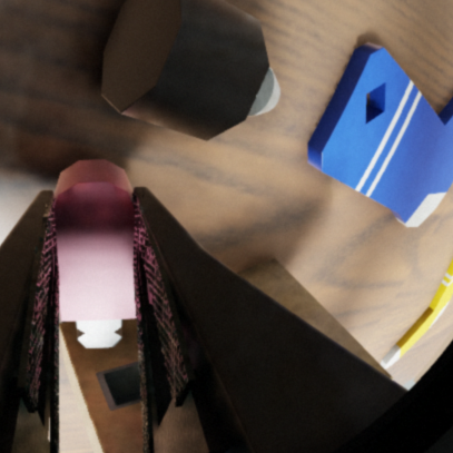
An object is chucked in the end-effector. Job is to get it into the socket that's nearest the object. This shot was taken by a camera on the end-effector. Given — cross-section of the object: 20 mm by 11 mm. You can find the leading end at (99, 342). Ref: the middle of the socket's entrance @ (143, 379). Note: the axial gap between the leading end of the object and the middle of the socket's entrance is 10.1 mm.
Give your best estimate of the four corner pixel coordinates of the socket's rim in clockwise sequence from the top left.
(102, 374), (167, 354), (184, 383), (115, 405)
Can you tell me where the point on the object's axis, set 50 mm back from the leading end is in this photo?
(93, 204)
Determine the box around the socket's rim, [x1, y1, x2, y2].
[102, 354, 184, 405]
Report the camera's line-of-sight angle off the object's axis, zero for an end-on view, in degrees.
39°
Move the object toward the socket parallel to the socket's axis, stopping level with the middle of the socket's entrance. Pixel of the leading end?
(100, 360)
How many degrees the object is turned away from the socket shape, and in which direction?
16° clockwise
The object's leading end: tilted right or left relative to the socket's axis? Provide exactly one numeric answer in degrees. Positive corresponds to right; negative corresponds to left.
0
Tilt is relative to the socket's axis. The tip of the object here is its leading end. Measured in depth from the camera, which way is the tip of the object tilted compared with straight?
Toward the camera
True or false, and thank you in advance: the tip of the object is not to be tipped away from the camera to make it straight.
False
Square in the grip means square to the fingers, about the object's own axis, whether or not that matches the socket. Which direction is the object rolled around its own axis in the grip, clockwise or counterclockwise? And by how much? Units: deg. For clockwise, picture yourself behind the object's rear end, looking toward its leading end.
Clockwise, 1°
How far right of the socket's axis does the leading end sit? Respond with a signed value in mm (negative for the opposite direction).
-13.2
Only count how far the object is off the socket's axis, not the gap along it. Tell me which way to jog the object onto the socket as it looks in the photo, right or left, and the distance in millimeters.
Right, 13.2 millimeters
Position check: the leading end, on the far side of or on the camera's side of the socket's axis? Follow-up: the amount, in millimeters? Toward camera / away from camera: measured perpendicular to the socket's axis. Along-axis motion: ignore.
Far side, 7.4 mm
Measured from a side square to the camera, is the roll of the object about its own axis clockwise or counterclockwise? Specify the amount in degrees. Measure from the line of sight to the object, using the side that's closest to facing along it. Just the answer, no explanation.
Clockwise, 1°
